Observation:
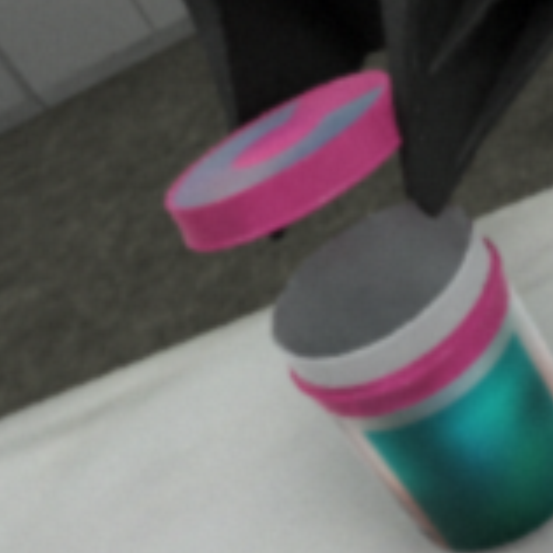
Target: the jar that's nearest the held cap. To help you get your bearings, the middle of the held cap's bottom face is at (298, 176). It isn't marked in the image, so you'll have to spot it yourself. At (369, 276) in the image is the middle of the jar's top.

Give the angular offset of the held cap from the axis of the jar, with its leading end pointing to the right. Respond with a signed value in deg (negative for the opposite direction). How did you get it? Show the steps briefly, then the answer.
Leading end at (298, 176)
10 mm back along its center line: (281, 146)
If it were straight, that would be at (280, 149)
The difference has a component of 2.2 px to the right
At about 3.59 px/mm, that's 2.2 / 3.59 = 0.6 mm
Its rear end leans asin(0.6 / 10) = 3° that way, so its leading end points to the left
So: -3

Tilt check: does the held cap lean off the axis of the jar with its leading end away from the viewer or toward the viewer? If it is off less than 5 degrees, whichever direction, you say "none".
Toward
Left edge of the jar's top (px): (272, 342)
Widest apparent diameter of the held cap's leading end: 261 px
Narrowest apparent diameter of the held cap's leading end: 68 px
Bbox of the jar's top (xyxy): [270, 199, 474, 361]
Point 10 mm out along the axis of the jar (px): (352, 252)
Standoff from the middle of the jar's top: 39.5 mm
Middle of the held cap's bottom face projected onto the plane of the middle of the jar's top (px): (366, 277)
